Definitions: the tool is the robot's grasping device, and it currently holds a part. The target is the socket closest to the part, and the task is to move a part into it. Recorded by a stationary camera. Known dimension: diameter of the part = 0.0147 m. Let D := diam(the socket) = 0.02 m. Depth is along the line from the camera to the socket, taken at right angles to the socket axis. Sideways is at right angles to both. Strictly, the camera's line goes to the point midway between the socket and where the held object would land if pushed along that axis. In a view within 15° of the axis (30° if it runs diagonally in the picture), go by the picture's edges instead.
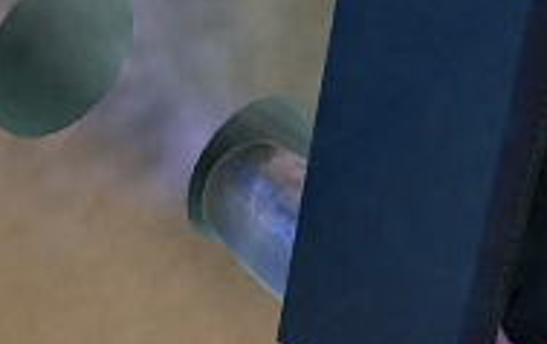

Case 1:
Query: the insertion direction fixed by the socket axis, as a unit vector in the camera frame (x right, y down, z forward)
[-0.74, -0.45, 0.50]

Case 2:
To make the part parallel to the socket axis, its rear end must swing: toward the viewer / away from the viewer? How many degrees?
1° away

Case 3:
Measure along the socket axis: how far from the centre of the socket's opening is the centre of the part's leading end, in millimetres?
3 mm

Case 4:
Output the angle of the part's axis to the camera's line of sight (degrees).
53

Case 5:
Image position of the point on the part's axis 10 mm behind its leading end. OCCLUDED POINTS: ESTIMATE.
(289, 223)

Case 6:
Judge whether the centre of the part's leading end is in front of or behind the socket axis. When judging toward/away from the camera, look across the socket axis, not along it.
In front

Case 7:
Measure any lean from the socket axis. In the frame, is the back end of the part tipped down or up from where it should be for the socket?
down

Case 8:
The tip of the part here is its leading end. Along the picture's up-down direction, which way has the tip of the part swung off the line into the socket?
Upward

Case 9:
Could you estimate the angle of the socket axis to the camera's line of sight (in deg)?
54

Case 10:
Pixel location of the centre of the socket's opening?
(250, 170)

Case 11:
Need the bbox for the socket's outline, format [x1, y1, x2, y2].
[187, 95, 311, 243]

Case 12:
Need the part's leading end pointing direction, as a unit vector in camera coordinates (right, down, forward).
[-0.69, -0.51, 0.51]

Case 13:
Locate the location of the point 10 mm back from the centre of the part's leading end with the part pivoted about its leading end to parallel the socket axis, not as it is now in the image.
(294, 217)

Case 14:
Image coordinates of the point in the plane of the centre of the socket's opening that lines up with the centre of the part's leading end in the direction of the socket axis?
(219, 166)

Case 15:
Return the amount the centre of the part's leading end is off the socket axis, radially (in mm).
6
